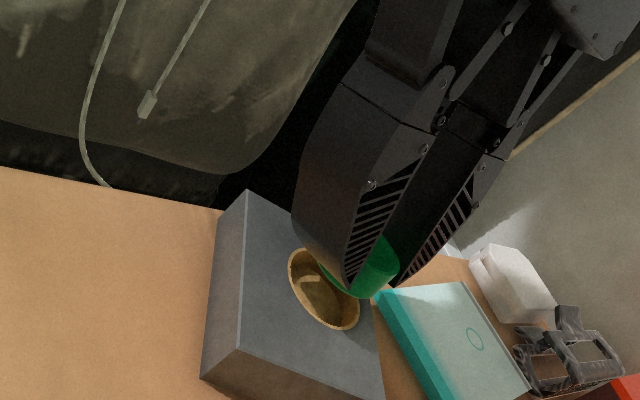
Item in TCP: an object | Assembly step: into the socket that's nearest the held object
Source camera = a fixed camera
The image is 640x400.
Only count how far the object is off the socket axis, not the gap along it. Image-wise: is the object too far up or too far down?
Too far up
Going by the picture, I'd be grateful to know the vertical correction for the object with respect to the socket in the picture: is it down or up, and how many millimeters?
Down, 1 mm
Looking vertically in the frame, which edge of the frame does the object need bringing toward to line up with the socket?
The bottom edge
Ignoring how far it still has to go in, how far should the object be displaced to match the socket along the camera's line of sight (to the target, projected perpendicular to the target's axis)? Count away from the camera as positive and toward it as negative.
-11 mm
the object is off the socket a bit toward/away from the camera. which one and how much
away, 11 mm
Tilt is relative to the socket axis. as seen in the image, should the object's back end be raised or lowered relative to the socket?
it should be lowered.
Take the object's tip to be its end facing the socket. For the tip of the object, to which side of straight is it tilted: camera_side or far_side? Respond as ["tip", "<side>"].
["tip", "camera_side"]
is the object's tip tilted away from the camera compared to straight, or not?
no
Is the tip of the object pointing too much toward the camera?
Yes
